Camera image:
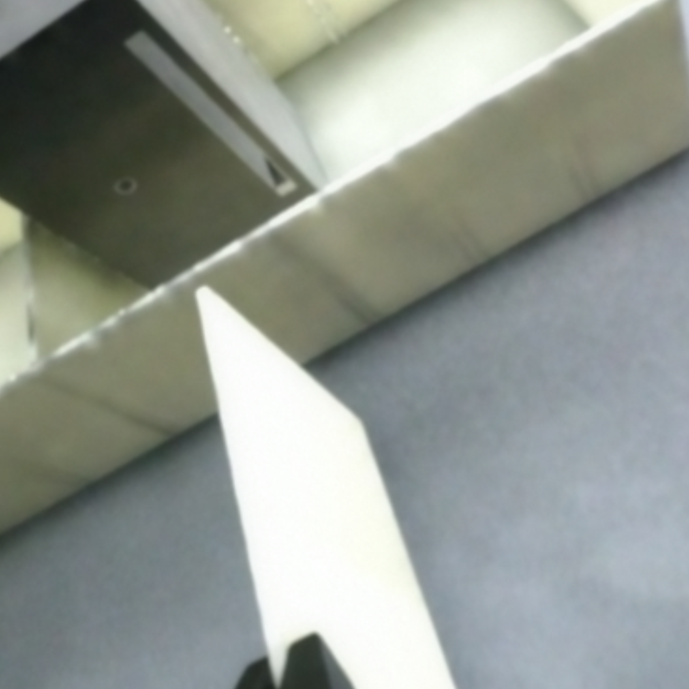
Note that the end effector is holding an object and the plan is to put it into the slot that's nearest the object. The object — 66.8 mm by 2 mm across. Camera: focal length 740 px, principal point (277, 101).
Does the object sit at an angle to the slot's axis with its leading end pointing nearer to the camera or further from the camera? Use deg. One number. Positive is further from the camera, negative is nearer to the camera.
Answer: +5
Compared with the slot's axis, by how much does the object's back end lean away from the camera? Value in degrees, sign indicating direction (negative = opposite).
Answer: -5
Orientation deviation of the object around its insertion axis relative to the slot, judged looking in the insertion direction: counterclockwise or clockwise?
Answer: clockwise
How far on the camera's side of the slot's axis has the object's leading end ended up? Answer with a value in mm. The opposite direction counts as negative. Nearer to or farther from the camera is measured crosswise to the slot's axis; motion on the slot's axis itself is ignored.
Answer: -1.4
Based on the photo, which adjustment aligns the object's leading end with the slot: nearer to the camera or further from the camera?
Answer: Nearer
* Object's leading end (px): (289, 364)
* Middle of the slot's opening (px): (221, 124)
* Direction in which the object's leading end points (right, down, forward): [-0.24, -0.60, 0.76]
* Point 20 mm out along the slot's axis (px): (240, 178)
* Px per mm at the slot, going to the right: 3.8
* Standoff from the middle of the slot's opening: 69.4 mm
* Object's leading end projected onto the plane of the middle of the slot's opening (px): (211, 131)
